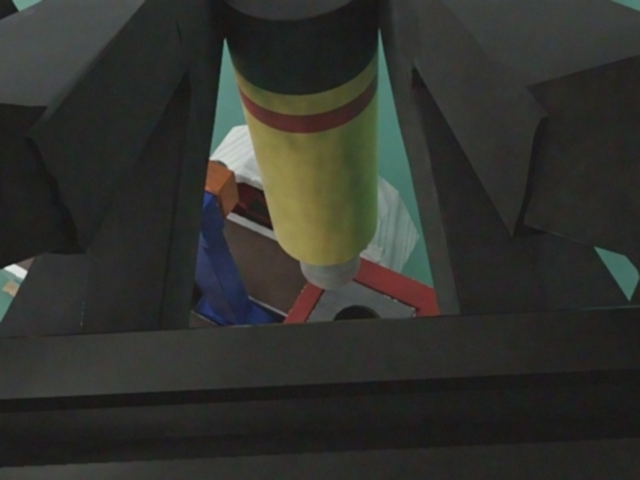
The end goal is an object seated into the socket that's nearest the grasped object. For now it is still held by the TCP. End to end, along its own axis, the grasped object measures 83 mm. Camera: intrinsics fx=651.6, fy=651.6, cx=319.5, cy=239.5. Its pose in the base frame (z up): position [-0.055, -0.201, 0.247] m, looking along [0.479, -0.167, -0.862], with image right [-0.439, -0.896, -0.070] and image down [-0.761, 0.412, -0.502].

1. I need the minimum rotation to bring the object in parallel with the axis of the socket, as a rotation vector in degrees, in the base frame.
[0, -1, 0]
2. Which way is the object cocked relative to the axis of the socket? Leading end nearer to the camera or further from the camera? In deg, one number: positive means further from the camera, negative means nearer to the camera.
-1
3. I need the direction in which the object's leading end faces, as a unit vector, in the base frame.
[-0.01, 0.00, -1.00]
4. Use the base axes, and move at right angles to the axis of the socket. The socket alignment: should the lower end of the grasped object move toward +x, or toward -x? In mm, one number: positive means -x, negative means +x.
+4
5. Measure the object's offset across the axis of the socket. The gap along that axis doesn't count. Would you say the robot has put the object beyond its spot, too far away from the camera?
Yes
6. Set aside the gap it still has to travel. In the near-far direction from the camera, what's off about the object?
It's too far from the camera.
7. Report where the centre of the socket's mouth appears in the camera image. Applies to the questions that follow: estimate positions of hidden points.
(357, 328)
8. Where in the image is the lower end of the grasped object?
(331, 268)
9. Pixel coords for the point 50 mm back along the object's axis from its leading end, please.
(314, 129)
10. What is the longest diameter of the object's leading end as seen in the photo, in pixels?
53 px
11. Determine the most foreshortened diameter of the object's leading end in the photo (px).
47 px
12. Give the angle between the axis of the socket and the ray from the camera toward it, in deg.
22°
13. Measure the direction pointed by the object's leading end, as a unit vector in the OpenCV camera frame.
[0.07, 0.51, 0.85]
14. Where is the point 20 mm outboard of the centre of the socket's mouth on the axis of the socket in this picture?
(355, 298)
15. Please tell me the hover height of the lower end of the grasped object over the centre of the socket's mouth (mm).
33 mm
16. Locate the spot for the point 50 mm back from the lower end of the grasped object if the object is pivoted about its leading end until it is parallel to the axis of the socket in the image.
(315, 133)
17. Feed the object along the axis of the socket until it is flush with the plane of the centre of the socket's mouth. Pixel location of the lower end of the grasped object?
(337, 322)
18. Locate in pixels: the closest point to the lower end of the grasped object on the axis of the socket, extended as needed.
(354, 274)
